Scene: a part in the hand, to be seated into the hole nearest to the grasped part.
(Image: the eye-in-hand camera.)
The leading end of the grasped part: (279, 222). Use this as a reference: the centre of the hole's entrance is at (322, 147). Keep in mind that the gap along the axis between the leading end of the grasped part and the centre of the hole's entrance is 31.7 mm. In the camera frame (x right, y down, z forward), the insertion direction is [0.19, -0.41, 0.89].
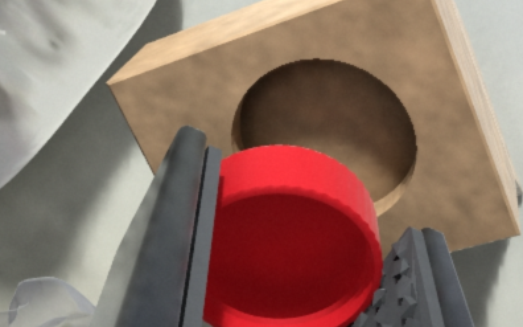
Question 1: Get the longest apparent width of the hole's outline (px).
188 px

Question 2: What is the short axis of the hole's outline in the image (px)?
166 px

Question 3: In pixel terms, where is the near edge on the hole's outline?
(353, 65)

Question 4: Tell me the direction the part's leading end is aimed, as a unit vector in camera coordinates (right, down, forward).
[0.00, -0.51, 0.86]

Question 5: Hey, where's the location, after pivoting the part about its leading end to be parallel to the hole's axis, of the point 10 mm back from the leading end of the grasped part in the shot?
(265, 257)

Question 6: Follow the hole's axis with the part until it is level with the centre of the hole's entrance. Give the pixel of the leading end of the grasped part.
(312, 137)

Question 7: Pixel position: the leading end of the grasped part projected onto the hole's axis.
(290, 235)

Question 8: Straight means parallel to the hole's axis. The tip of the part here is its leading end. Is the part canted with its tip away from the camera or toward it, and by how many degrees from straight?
Tip toward the camera, 3°

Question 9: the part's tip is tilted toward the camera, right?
yes

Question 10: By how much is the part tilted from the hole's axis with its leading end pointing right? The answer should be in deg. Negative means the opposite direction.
-12

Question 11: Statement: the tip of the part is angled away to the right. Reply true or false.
false

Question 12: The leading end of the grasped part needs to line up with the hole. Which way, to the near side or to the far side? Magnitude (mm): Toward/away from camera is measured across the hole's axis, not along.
Far side, 1 mm

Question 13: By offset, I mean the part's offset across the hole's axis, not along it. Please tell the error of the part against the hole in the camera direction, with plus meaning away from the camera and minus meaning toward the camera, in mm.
-1 mm
